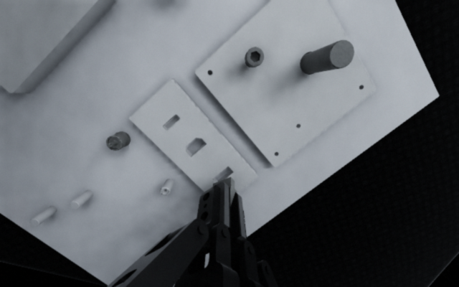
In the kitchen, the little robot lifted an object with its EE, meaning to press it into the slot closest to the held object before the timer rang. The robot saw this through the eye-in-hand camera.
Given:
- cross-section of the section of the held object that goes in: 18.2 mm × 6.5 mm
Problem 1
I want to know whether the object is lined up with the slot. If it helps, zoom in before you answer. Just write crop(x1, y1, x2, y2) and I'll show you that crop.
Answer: crop(160, 140, 260, 240)
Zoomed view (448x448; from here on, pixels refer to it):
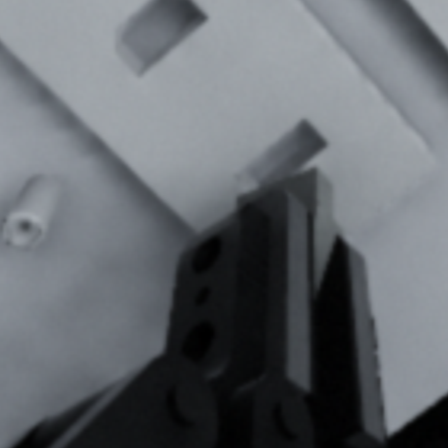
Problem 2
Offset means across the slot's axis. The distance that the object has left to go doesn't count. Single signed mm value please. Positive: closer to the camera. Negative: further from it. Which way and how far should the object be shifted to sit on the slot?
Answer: 2
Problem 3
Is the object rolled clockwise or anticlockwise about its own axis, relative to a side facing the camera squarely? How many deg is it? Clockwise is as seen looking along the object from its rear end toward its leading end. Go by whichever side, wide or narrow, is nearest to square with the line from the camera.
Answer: Anticlockwise, 33°
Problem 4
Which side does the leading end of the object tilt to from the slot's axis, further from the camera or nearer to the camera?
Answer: Nearer
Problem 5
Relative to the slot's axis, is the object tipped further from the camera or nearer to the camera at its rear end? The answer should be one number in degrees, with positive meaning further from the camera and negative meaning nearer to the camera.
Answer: 20
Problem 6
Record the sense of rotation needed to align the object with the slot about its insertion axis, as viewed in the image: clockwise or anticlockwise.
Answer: anticlockwise
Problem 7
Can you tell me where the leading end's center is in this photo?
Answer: (284, 191)
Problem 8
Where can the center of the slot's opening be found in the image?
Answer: (280, 161)
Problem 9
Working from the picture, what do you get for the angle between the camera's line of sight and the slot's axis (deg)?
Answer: 26°
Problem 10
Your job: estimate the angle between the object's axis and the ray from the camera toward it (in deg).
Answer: 48°
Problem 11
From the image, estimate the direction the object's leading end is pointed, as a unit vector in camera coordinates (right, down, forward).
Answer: [0.02, -0.59, 0.81]
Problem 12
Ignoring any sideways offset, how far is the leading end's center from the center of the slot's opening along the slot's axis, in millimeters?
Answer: 10 mm
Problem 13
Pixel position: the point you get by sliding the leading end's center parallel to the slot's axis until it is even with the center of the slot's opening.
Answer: (283, 168)
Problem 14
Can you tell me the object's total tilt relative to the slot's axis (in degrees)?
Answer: 21°
